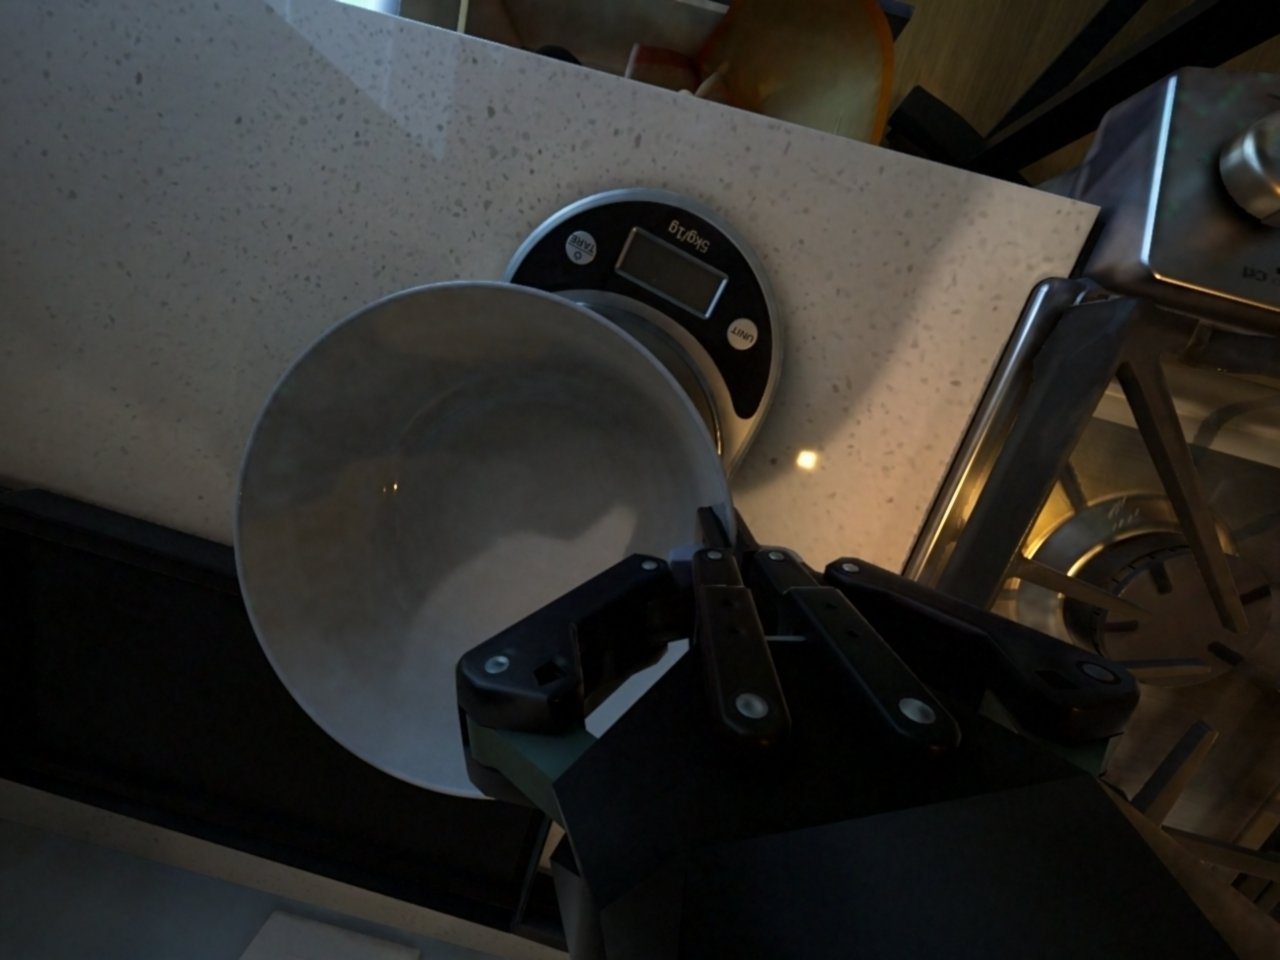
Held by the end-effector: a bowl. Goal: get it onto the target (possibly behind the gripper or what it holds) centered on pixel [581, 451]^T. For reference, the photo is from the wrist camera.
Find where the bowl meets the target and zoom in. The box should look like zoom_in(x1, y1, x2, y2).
zoom_in(180, 20, 920, 760)
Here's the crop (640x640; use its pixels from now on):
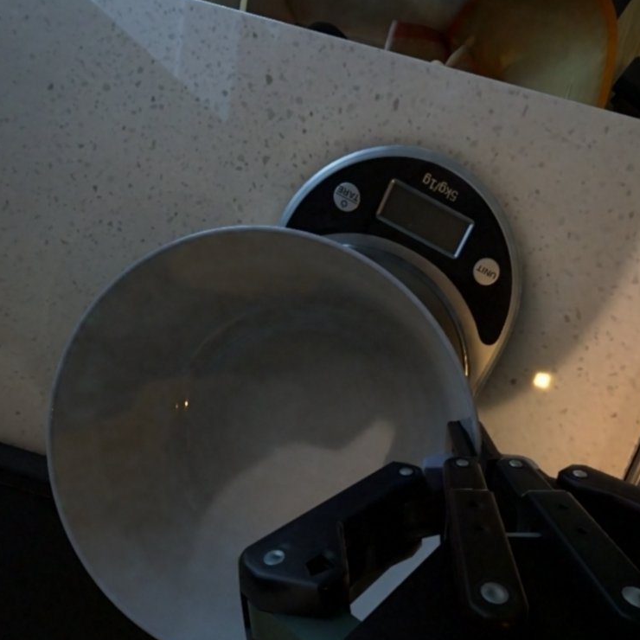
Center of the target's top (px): (347, 373)
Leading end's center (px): (308, 431)
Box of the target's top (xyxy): [229, 245, 469, 484]
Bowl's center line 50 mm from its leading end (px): (271, 449)
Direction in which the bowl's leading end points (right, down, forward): [0.09, -0.07, 0.99]
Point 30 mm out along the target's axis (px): (336, 384)
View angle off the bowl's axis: 20.2 degrees
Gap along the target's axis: 17.7 mm
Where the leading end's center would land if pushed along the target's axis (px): (316, 422)
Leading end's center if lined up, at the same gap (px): (341, 379)
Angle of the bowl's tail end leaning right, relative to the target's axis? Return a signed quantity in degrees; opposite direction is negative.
-1.5
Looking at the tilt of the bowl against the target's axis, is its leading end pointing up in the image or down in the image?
Down
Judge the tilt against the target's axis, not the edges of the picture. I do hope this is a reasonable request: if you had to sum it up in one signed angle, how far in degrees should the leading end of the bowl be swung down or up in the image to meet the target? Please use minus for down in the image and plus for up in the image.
+10.0°
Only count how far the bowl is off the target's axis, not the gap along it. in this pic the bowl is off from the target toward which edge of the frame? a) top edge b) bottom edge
b
